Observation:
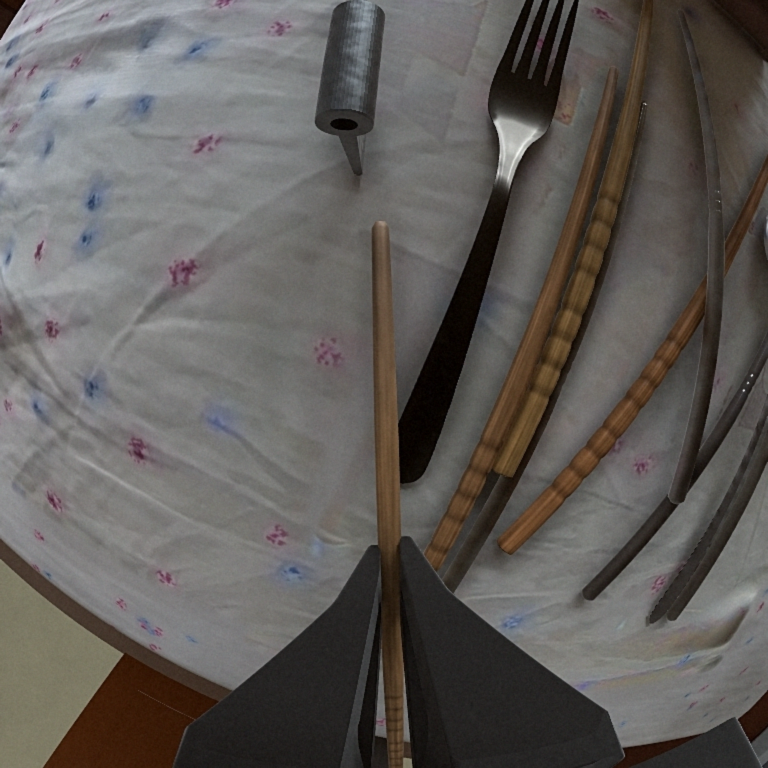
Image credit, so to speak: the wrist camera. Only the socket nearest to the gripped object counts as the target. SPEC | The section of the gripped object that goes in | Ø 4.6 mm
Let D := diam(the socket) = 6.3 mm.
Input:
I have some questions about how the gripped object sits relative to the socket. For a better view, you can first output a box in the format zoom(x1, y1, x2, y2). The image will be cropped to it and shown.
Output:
zoom(210, 40, 520, 350)
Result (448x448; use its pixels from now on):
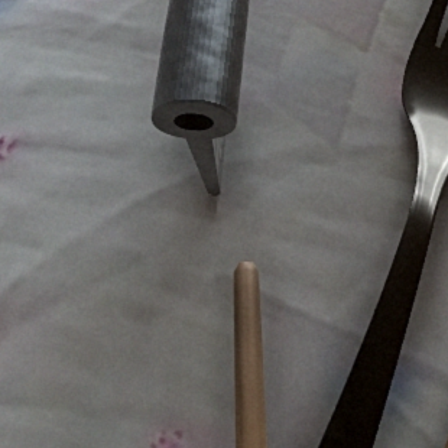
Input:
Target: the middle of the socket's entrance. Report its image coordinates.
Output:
(193, 122)
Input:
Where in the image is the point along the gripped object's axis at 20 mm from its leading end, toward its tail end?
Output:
(249, 390)
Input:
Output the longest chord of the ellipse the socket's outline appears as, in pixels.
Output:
40 px
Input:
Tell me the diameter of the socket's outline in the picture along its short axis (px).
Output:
17 px
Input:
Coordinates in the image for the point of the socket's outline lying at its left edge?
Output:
(173, 121)
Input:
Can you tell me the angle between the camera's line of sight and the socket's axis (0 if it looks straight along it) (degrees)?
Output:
63°
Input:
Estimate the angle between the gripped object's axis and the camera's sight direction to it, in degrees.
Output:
78°
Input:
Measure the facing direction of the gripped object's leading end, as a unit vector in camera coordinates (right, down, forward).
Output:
[-0.03, -0.98, -0.20]
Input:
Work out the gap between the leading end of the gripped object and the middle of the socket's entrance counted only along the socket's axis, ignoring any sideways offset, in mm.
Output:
23.2 mm
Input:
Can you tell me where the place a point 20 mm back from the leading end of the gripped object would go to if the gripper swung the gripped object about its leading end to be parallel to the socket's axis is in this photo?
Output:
(236, 390)
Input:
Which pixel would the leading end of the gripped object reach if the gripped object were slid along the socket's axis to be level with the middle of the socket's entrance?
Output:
(256, 131)
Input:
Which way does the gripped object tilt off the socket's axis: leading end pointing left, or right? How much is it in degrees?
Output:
Left, 6°
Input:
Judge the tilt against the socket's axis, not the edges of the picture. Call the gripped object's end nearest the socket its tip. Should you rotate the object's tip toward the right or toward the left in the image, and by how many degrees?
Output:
Toward the right, 6°
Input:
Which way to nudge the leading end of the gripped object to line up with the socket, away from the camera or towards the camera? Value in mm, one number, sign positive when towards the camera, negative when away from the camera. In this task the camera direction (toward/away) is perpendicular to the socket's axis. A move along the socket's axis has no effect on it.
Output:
1.8
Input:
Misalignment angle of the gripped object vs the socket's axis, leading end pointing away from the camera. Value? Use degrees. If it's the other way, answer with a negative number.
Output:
-1
